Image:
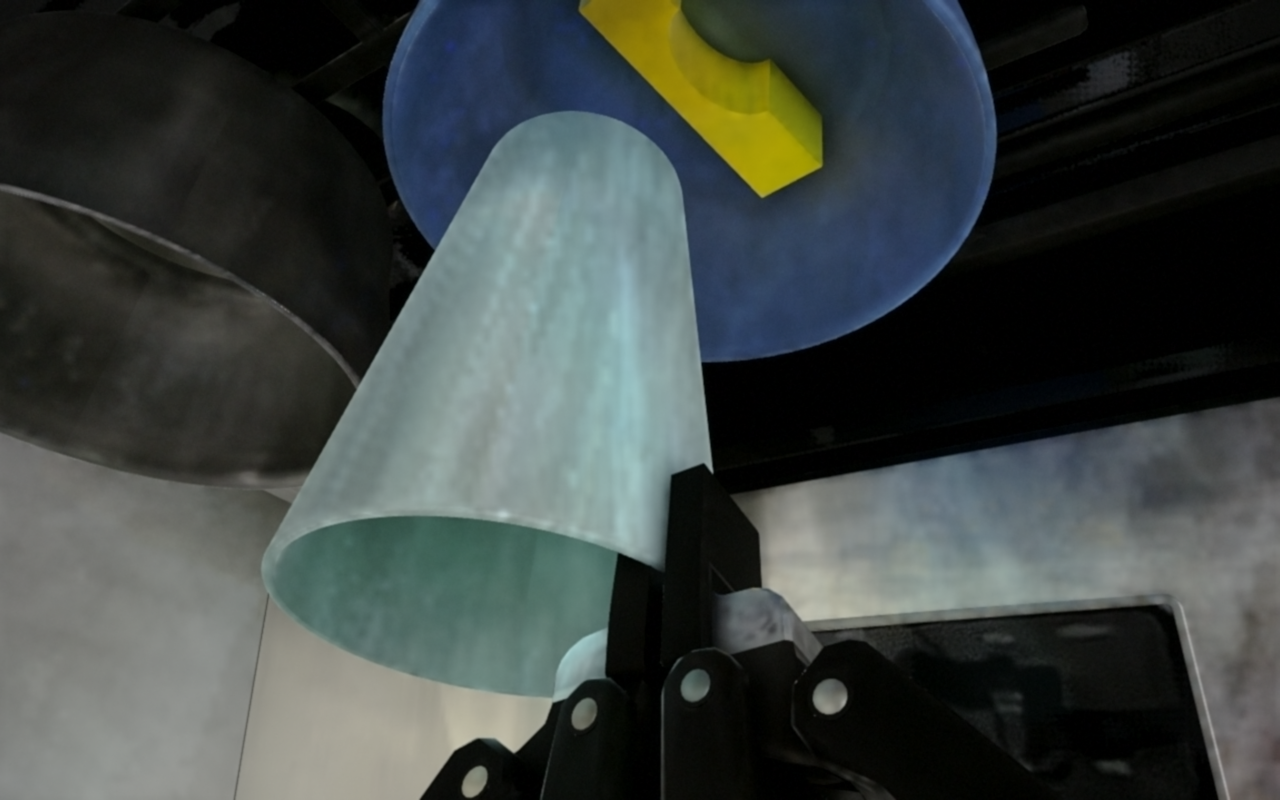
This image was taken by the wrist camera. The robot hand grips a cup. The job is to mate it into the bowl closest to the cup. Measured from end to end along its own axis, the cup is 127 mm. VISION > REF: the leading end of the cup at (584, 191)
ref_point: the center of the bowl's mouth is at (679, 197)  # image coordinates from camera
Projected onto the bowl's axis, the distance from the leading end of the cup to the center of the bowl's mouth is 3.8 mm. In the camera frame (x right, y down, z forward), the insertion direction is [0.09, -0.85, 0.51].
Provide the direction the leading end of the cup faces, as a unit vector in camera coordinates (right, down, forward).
[0.09, -0.80, 0.59]
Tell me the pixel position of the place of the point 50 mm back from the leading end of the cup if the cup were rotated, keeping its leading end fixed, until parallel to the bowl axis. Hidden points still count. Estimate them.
(560, 336)
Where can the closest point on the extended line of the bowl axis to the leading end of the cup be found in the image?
(679, 207)
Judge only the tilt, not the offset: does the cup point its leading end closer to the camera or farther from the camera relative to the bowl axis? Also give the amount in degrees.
farther, 5.6 deg
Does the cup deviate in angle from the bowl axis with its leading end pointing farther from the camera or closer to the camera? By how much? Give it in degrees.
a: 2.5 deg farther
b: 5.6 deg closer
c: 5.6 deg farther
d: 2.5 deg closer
c
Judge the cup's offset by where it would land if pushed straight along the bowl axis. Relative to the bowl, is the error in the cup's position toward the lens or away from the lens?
Toward the lens
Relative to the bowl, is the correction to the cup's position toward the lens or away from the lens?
Away from the lens
